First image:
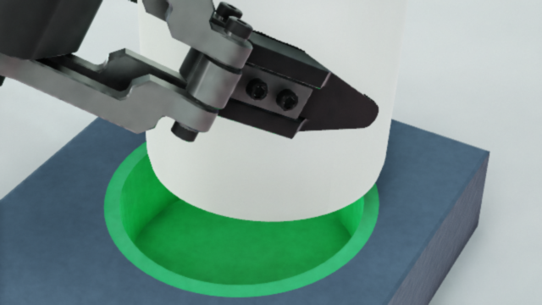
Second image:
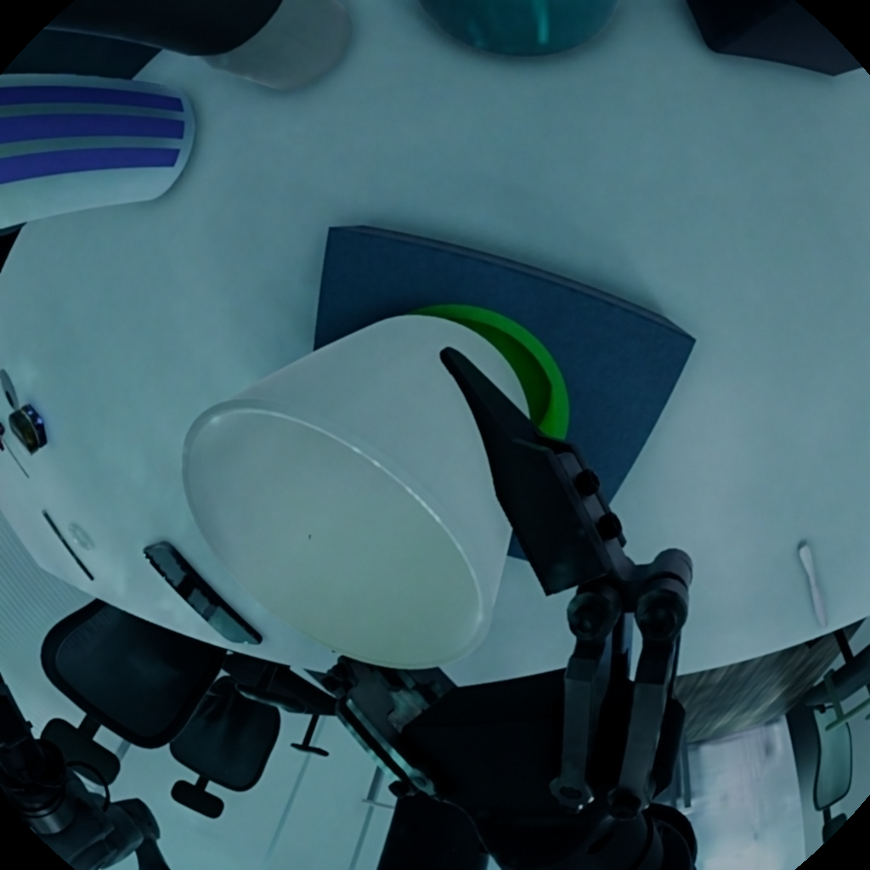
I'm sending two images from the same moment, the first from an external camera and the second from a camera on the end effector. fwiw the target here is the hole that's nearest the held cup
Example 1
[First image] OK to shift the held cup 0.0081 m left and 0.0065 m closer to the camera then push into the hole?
No. Tilt the held cup's rear end 2° left and 6° closer to the camera, pivoting on its leading end. Then make that move, and guide it straight in.

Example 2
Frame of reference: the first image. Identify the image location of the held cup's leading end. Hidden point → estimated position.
(266, 155)

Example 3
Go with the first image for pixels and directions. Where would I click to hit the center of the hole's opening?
(241, 196)

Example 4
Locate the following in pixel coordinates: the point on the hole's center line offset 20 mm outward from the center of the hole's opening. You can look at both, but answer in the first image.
(240, 148)

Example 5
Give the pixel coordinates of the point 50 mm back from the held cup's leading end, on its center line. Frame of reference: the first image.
(271, 14)

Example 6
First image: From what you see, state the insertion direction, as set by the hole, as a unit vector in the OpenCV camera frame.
[0.00, 0.78, 0.63]

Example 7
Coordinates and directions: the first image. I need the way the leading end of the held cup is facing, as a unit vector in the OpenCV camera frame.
[-0.04, 0.84, 0.54]

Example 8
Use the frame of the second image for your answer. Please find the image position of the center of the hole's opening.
(455, 416)

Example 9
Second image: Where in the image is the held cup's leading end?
(426, 415)

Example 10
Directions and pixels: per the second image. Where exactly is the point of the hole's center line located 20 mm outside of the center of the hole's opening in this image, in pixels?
(446, 442)

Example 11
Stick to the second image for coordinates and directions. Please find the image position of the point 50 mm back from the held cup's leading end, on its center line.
(363, 497)

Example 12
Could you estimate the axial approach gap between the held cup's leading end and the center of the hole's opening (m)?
0.0115 m

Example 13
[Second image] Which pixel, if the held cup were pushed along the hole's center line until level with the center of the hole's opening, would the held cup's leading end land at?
(433, 402)

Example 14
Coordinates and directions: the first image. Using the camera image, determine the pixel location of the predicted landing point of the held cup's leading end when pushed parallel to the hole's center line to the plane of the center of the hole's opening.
(266, 183)
